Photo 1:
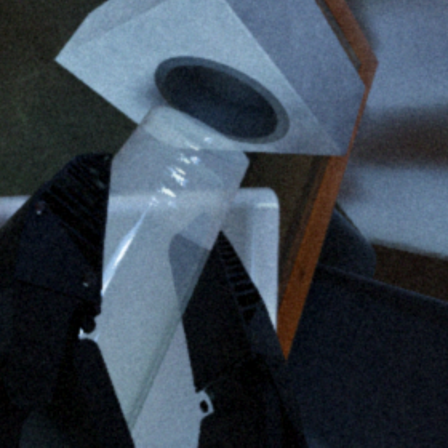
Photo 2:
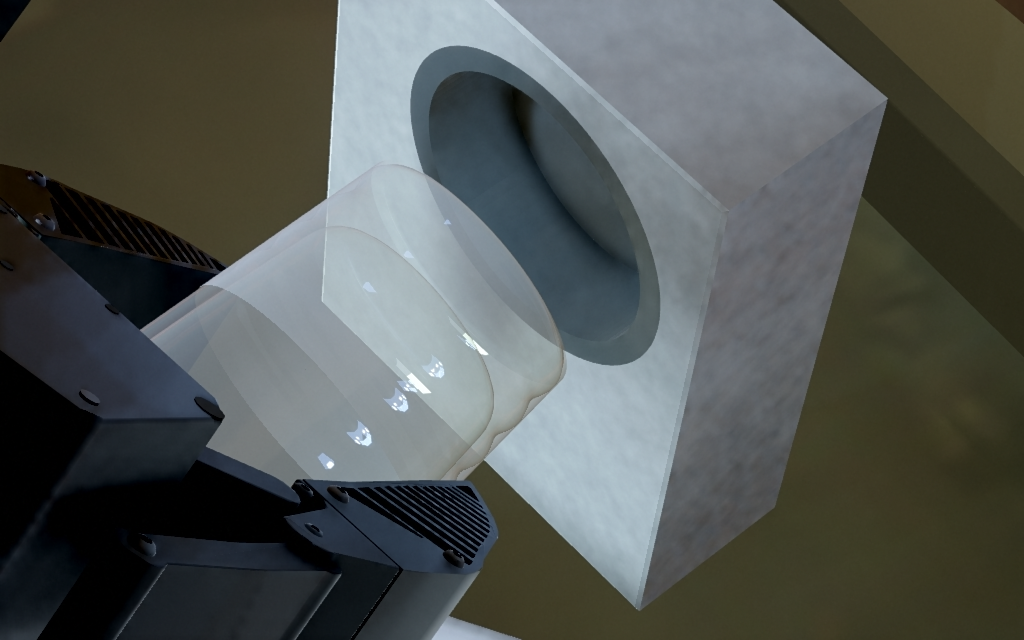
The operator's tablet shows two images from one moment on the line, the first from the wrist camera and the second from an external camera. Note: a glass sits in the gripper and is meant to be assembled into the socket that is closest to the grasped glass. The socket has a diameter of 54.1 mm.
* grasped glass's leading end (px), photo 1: [200, 135]
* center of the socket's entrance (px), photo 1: [218, 105]
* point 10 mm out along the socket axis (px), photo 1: [209, 124]
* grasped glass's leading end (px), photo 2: [472, 269]
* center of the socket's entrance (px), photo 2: [531, 208]
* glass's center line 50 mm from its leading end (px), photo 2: [256, 453]
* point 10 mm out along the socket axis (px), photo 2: [489, 237]
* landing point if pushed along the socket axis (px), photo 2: [534, 227]
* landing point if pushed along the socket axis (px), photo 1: [213, 108]

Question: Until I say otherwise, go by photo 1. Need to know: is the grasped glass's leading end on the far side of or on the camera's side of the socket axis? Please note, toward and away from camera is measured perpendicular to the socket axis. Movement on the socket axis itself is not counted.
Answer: far side

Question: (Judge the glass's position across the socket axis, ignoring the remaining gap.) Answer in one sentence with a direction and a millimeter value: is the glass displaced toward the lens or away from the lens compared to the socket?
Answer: It is displaced 4 mm away from the lens.

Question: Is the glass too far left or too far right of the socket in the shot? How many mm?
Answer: Left, 2 mm

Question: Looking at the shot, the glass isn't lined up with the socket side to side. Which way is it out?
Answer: Left

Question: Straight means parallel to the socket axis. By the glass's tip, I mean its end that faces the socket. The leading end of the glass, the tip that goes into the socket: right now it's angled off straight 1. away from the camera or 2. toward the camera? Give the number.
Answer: 2

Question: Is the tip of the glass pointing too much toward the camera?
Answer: Yes

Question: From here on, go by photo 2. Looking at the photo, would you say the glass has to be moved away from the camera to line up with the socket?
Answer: No

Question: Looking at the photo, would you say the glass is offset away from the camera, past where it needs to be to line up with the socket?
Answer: Yes
